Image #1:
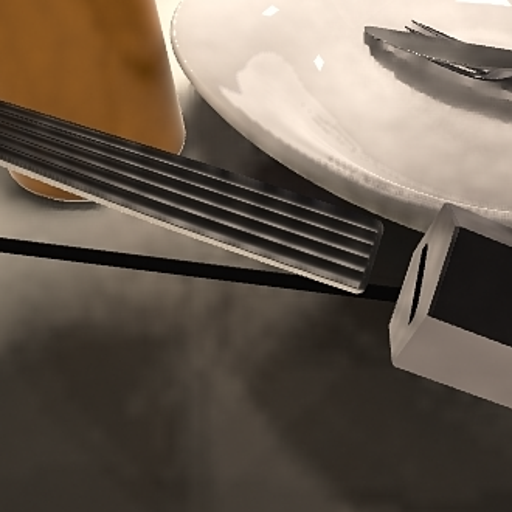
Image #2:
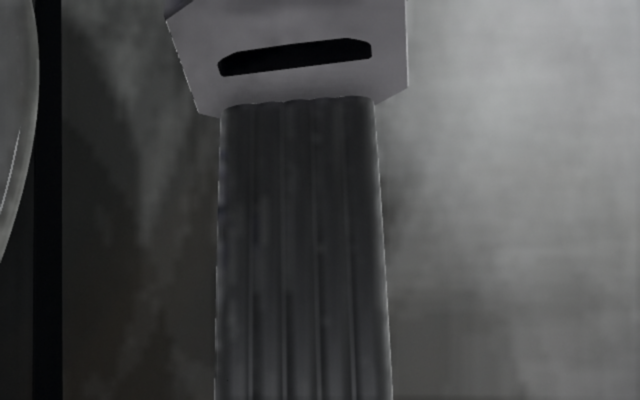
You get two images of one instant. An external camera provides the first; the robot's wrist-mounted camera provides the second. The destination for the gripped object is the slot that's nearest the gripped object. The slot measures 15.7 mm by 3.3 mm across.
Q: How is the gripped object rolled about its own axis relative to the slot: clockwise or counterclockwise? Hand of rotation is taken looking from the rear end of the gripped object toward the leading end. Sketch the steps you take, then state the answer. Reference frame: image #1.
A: Across its leading end, its midline runs from (364, 293) to (385, 224)
Matched to the slot, that would run from (364, 292) to (385, 224)
So it's rolled about 2° clockwise
=> clockwise

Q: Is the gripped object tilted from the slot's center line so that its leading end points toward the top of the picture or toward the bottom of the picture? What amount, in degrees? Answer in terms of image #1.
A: up, 3°

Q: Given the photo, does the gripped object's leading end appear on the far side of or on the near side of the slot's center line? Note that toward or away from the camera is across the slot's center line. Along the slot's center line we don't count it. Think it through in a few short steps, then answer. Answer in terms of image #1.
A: Image #1: leading end at (375, 257), slot at (419, 280)
Image #2: leading end at (297, 100), slot at (293, 56)
Let g be the gap along the axis, d the offset away from image #1's camera, and s the offset downward in image #1
s ≈ -0.9 mm
In image #1 it looks 7.3 mm out along the axis: 0.98 g + 0.21 d = 7.3
In image #2 it looks 0.1 mm across the axis (right is positive): -0.6 d + 0.8 s = 0.1
Solving: g = 7.7 mm, d = -1.4 mm
=> near side

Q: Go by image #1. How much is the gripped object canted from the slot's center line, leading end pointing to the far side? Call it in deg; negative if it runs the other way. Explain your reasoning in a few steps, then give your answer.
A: If it were straight, the gripped object would be seen about 82° from end-on
It's seen about 88° from end-on
Its rear end leans 88 - 82 = 6° to the far side, so its leading end points to the near side
=> -6
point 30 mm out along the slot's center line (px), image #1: (229, 207)
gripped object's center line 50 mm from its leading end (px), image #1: (45, 147)
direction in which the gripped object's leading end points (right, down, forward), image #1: [0.95, 0.32, 0.06]
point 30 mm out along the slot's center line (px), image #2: (307, 322)
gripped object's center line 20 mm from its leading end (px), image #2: (301, 300)
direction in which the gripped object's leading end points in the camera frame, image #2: [-0.03, -0.86, 0.50]
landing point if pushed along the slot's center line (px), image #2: (294, 44)
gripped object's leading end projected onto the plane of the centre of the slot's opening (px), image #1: (423, 275)
